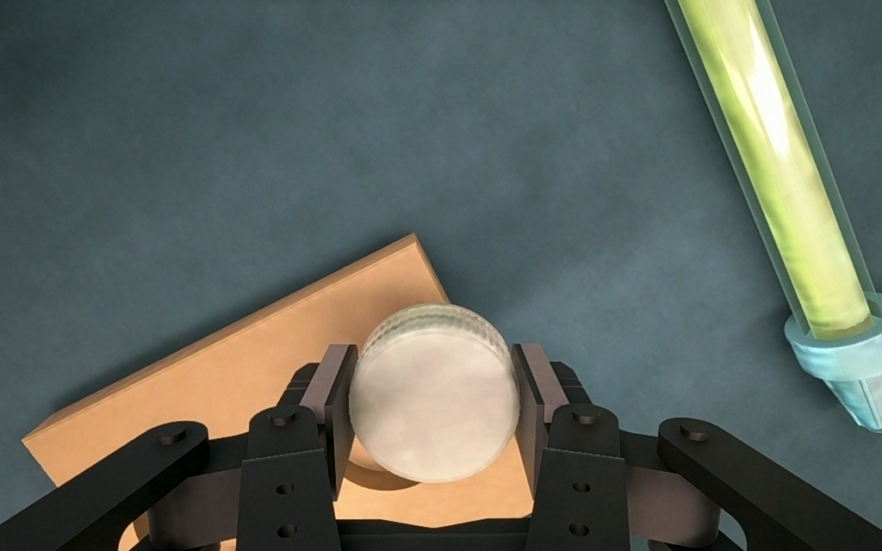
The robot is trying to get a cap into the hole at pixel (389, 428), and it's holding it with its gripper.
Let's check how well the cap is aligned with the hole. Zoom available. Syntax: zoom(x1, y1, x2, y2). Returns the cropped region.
zoom(190, 21, 720, 551)
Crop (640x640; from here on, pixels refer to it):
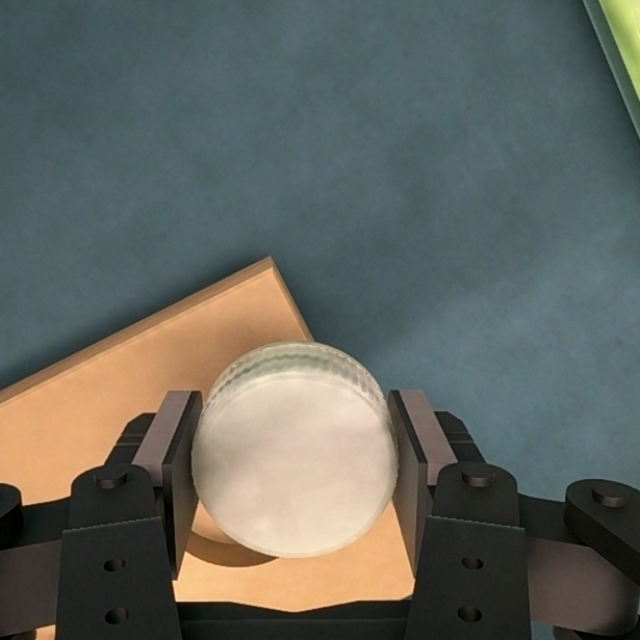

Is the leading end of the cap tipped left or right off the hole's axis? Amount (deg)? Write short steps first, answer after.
Leading end at (296, 430)
10 mm back along its center line: (295, 449)
If it were straight, that would be at (299, 450)
The difference has a component of 3.9 px left
At about 4.89 px/mm, that's 3.9 / 4.89 = 0.8 mm
Its back end leans asin(0.8 / 10) = 5° that way, so its leading end points right
Final answer: Right, 5 deg

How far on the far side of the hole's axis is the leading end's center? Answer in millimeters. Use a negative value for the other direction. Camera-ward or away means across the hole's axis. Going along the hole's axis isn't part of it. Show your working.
Leading end at (296, 430), hole at (240, 492)
Gap along the axis ≈ 23.8 mm
Pushed straight in, it lands at (289, 392)
Its miss has a component of 96.8 px toward the camera
Scale that way ≈ 3.64 px/mm
Offset = 96.8 / 3.64 = 26.6 mm
Final answer: -26.6

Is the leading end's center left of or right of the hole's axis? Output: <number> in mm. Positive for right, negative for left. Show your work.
Leading end at (296, 430), hole at (240, 492)
Gap along the axis ≈ 23.8 mm
Pushed straight in, it lands at (289, 392)
Its miss has a component of 55.4 px right
Scale that way ≈ 3.94 px/mm
Offset = 55.4 / 3.94 = 14.1 mm
Final answer: 14.1

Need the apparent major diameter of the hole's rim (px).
170 px

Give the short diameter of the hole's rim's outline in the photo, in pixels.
153 px

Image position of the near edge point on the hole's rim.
(234, 413)

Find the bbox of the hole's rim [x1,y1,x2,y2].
[154, 413, 324, 567]

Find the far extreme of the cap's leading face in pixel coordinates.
(299, 515)

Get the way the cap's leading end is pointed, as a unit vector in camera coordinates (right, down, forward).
[0.00, -0.23, 0.97]

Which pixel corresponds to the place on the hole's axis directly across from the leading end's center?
(239, 543)

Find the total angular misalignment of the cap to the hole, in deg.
5 deg
